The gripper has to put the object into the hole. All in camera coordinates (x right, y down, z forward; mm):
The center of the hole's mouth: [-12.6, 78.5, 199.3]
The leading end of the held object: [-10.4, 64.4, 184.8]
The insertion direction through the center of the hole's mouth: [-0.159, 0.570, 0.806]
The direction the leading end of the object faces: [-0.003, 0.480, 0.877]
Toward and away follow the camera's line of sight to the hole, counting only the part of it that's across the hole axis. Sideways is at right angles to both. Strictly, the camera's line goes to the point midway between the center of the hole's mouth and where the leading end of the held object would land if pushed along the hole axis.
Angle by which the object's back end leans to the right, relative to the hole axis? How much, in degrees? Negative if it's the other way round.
-6

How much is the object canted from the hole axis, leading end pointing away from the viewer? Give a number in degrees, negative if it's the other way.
9

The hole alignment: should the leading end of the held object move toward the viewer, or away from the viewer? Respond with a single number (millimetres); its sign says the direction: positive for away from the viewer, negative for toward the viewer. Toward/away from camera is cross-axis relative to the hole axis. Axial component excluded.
-3
